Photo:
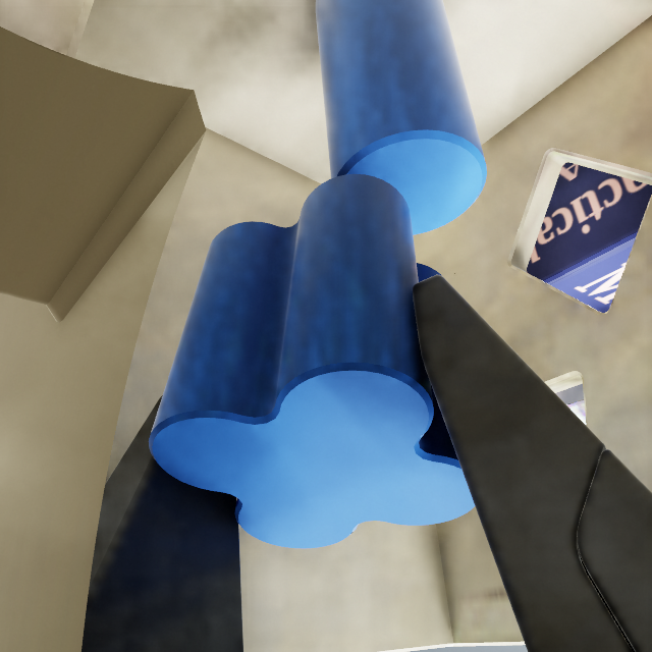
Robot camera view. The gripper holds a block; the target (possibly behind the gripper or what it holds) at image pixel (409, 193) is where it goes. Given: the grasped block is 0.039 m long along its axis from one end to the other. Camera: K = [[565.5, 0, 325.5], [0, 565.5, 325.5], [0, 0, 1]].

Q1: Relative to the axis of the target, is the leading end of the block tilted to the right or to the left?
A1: Right
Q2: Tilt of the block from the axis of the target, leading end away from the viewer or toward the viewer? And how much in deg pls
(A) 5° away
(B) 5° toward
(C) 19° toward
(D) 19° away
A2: D
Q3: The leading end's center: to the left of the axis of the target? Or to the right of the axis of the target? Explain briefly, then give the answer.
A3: Leading end at (331, 281), target at (409, 193)
Gap along the axis ≈ 16.7 mm
Pushed straight on, it lands at (325, 207)
Its miss has a component of 85.5 px to the left
Scale that way ≈ 5.28 px/mm
Offset = 85.5 / 5.28 = 16.2 mm
Answer: Left
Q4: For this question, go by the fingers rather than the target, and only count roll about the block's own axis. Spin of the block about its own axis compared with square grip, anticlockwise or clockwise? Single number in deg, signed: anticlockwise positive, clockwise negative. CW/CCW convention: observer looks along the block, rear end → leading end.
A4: -1
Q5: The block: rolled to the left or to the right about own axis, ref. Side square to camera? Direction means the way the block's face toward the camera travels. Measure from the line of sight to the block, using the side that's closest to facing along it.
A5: Left
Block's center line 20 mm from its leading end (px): (327, 364)
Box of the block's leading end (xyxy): [186, 152, 464, 371]
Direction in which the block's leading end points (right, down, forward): [0.04, -0.70, 0.72]
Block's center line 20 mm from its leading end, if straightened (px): (340, 385)
